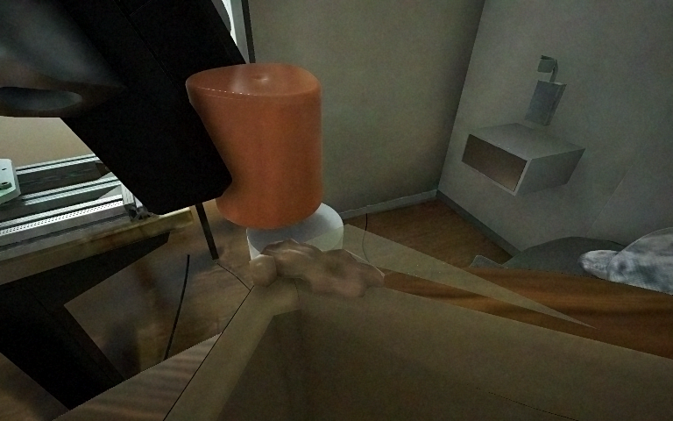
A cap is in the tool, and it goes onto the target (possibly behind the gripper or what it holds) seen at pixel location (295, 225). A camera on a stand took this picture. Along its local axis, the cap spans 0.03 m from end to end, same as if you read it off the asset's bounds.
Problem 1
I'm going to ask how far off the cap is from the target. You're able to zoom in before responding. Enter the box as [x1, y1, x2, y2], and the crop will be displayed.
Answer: [120, 0, 440, 320]
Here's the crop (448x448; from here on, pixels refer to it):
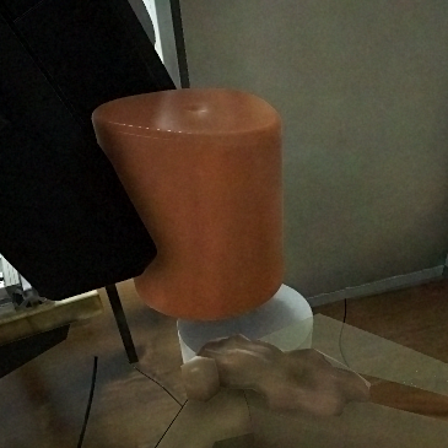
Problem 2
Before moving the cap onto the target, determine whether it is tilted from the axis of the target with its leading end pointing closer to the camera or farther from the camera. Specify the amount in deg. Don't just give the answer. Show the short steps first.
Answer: Leading end at (211, 273)
20 mm back along its center line: (201, 172)
If it were straight, that would be at (201, 171)
The difference has a component of 0.6 px closer to the camera
At about 2.3 px/mm, that's 0.6 / 2.3 = 0.3 mm
Its tail end leans asin(0.3 / 20) = 1° that way, so its leading end points farther from the camera
=> Farther, 1°
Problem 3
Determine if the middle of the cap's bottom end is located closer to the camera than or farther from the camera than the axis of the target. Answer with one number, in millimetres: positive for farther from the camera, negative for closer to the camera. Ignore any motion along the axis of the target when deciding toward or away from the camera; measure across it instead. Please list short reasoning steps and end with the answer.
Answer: Leading end at (211, 273), target at (246, 315)
Gap along the axis ≈ 8.4 mm
Pushed straight on, it lands at (215, 307)
Its miss has a component of 10.3 px farther from the camera
Scale that way ≈ 3.15 px/mm
Offset = 10.3 / 3.15 = 3.3 mm
=> 3.3
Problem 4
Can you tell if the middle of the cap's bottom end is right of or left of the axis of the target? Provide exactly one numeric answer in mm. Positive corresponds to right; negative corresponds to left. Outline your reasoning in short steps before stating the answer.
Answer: Leading end at (211, 273), target at (246, 315)
Gap along the axis ≈ 8.4 mm
Pushed straight on, it lands at (215, 307)
Its miss has a component of 30.6 px left
Scale that way ≈ 5.03 px/mm
Offset = 30.6 / 5.03 = 6.1 mm
=> -6.1
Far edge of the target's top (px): (241, 276)
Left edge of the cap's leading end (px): (135, 277)
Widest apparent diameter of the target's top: 136 px
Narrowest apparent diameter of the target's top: 87 px
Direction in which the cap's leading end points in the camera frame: [-0.06, 0.79, 0.62]
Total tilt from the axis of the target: 1°
